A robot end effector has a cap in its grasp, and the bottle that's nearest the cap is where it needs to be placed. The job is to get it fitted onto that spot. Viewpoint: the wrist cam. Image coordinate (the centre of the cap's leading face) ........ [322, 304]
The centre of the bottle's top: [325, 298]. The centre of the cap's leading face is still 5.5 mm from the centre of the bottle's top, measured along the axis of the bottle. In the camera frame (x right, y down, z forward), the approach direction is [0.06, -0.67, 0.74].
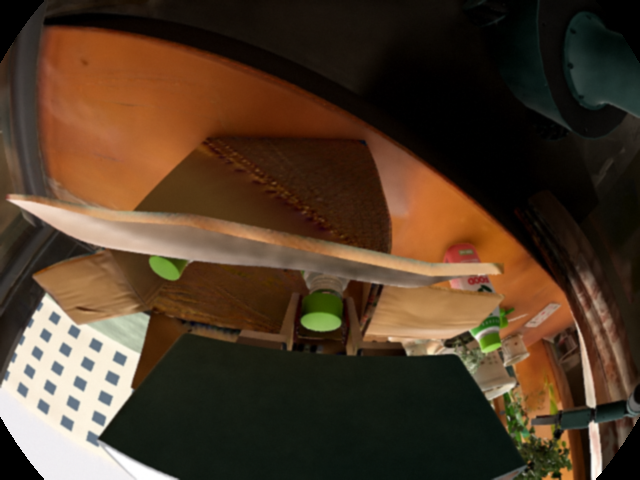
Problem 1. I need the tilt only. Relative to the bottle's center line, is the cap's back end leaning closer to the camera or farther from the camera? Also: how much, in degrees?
1 degree farther
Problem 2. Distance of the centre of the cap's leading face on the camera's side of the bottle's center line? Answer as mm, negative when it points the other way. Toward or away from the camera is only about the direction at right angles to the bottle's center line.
-0.3
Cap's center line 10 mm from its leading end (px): [321, 315]
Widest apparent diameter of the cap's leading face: 41 px
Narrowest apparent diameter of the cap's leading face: 22 px
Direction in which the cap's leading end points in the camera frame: [0.05, -0.68, 0.73]
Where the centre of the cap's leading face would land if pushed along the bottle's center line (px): [322, 298]
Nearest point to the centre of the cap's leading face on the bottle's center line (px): [325, 304]
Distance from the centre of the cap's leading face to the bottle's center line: 2.7 mm
